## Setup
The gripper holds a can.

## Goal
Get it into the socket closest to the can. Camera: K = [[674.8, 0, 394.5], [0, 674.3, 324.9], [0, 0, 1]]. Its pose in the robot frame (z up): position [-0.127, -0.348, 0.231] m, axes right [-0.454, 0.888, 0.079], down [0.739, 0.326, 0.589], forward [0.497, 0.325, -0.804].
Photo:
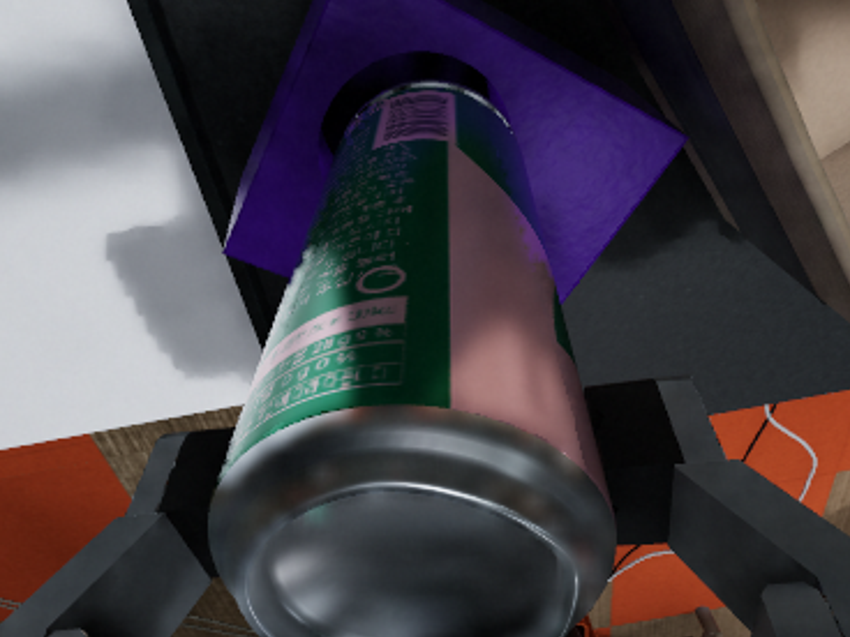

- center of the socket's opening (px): (415, 153)
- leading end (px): (428, 172)
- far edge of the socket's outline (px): (439, 234)
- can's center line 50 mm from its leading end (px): (423, 260)
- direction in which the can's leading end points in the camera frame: [0.06, -0.57, 0.82]
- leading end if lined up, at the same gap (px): (417, 160)
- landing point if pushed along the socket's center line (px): (426, 165)

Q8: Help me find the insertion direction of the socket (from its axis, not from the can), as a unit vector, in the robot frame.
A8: [0.00, 0.00, -1.00]

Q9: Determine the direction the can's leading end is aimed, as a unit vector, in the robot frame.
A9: [-0.05, 0.13, -0.99]

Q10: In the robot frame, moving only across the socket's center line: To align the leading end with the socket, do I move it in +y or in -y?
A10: -y

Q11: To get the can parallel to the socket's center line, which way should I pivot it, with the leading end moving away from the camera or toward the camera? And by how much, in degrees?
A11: toward, 3.3 degrees

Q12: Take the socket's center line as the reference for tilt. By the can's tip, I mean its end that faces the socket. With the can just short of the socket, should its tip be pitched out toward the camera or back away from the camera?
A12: Out toward the camera

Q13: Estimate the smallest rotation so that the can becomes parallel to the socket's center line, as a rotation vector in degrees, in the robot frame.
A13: [-8, -3, 0]

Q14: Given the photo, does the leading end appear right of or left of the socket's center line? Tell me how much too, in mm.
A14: right, 1.9 mm

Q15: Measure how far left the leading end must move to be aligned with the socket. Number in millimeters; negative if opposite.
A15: 1.9

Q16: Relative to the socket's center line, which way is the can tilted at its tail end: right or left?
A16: left

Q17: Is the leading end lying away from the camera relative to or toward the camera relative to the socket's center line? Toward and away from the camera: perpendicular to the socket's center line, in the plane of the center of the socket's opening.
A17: away
